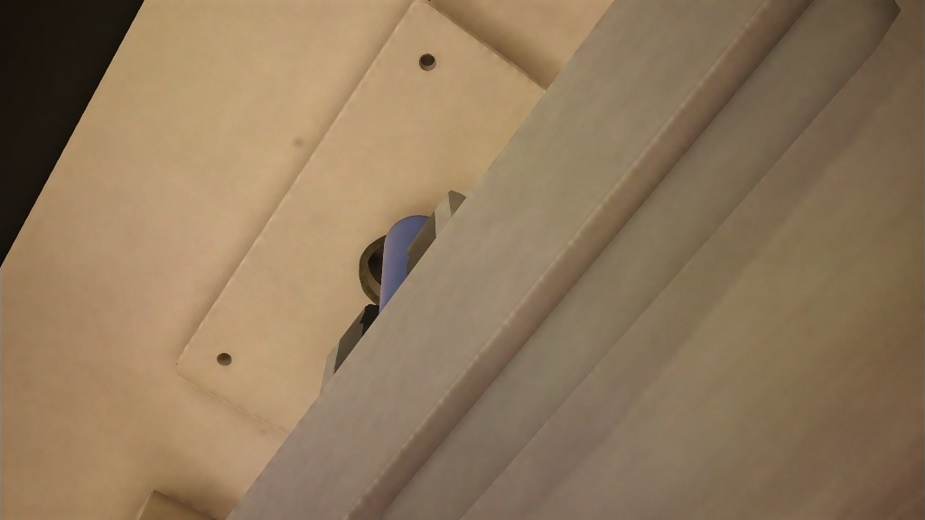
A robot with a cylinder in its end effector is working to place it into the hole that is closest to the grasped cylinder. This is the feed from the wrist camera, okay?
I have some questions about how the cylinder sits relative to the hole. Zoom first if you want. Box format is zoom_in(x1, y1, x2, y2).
zoom_in(270, 110, 540, 380)
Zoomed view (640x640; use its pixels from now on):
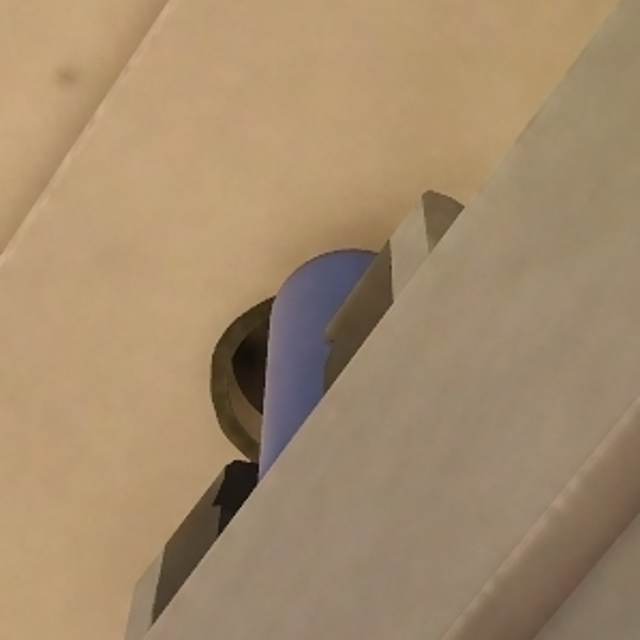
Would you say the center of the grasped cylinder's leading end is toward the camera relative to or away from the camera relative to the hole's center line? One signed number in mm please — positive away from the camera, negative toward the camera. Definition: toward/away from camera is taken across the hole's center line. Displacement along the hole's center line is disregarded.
-9.5
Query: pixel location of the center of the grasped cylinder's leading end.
(352, 323)
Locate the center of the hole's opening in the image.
(314, 387)
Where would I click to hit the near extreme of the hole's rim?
(316, 305)
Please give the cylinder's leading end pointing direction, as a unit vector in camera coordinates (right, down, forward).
[-0.06, -0.41, 0.91]
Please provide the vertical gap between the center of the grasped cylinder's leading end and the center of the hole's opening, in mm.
5.6 mm
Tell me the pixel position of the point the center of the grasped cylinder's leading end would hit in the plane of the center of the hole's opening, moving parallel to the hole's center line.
(352, 302)
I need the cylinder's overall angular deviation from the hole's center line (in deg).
1°
